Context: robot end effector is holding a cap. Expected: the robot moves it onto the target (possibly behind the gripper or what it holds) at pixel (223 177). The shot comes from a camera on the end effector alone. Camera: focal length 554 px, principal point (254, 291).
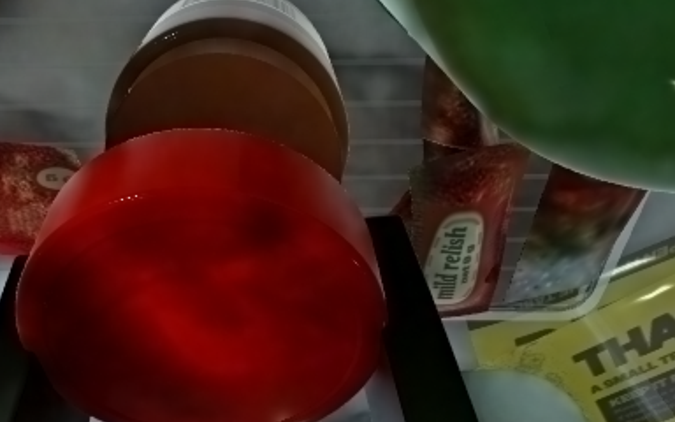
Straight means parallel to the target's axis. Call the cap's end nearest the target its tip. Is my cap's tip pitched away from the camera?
No.

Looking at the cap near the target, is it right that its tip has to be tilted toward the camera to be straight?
No

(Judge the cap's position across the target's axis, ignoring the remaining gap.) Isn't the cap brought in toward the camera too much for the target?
No

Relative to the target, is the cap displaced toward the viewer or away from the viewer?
Away from the viewer

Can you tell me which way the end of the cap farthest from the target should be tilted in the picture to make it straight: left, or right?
Left

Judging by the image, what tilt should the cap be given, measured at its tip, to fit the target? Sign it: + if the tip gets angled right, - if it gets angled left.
2°

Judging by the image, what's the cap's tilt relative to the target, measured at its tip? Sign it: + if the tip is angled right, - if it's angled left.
-2°
